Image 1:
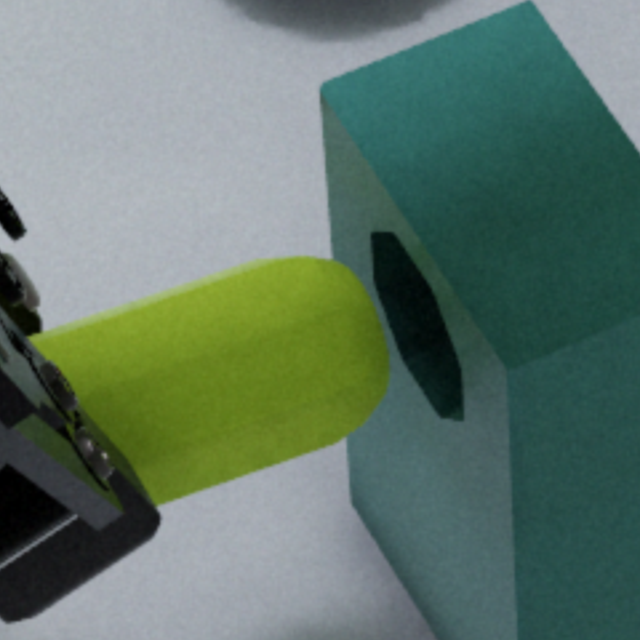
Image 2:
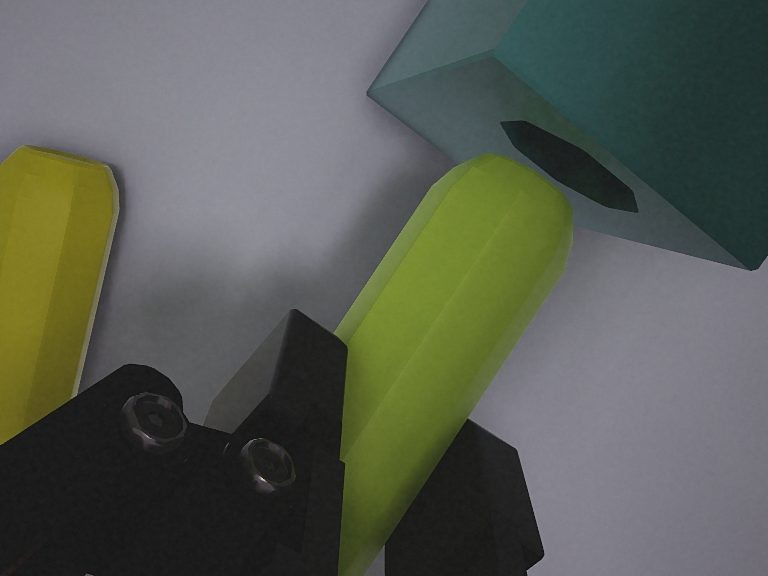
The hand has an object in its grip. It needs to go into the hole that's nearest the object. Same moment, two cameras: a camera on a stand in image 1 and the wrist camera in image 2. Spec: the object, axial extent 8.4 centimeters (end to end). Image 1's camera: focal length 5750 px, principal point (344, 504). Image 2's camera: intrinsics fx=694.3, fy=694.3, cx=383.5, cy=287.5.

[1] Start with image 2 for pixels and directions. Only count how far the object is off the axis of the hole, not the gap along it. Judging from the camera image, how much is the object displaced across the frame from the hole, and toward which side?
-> 3.1 mm toward the left
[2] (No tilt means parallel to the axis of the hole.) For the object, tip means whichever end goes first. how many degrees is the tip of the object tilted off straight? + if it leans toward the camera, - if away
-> -4.4°
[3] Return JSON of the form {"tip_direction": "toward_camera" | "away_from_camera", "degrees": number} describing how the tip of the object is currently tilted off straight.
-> {"tip_direction": "away_from_camera", "degrees": 4.4}
